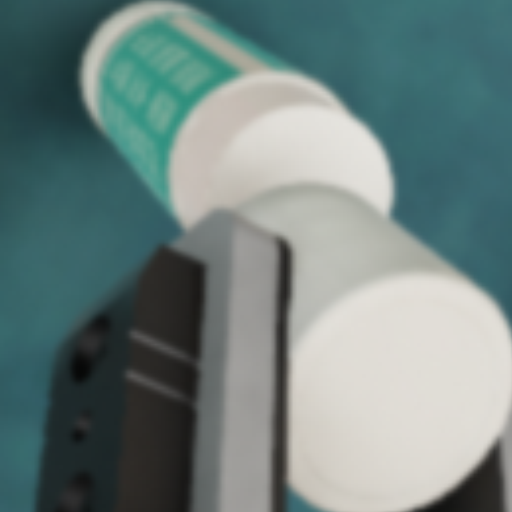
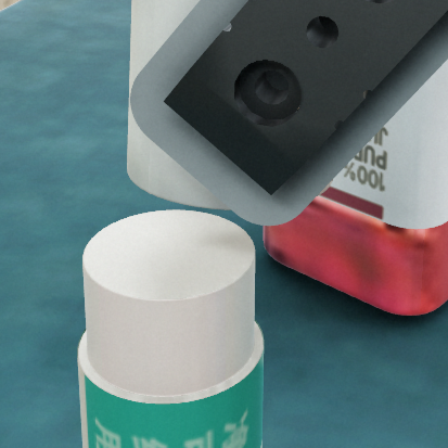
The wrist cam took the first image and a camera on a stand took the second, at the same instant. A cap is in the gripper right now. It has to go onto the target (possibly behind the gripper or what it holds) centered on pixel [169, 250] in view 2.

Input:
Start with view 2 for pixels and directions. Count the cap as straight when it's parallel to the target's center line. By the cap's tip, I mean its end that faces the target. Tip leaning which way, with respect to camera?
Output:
Toward the camera.
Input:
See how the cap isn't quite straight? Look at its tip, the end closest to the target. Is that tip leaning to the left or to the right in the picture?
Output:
Left
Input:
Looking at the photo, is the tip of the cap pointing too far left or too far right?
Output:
It's pointing too far left.
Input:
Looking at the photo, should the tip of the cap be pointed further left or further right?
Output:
It should be pointed further right.
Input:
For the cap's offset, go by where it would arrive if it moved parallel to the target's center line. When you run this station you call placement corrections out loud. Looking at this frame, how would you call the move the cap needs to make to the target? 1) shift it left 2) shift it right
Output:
1
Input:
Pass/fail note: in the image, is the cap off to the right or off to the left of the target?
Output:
Off to the right
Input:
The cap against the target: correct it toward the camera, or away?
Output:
away
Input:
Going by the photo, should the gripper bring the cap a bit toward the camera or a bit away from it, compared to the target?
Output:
A bit away from the camera, 2.7 mm.
